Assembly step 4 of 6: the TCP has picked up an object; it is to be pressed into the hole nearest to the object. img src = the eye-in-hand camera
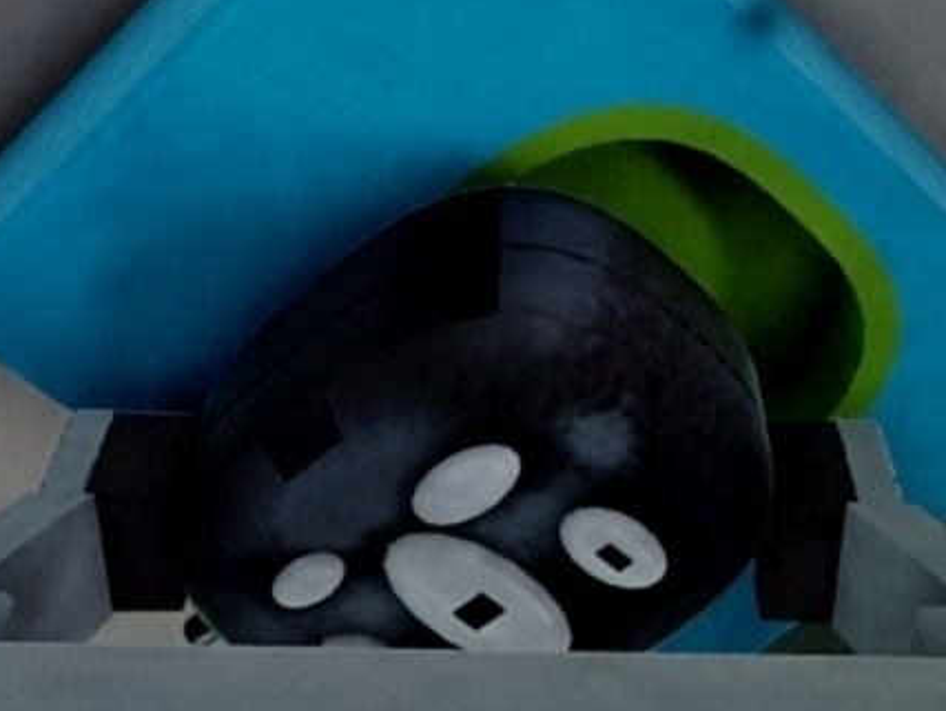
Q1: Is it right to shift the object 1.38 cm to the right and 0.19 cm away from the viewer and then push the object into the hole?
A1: No. Swing the object's rear end 4 degrees to the right and 2 degrees toward the viewer, pivoting on its leading end. Then make that move, and slide it straight in.
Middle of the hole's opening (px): [584, 383]
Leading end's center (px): [474, 405]
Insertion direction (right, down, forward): [-0.04, -0.48, 0.87]
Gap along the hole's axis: 0.44 cm
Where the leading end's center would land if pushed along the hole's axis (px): [473, 383]
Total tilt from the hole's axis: 5 degrees
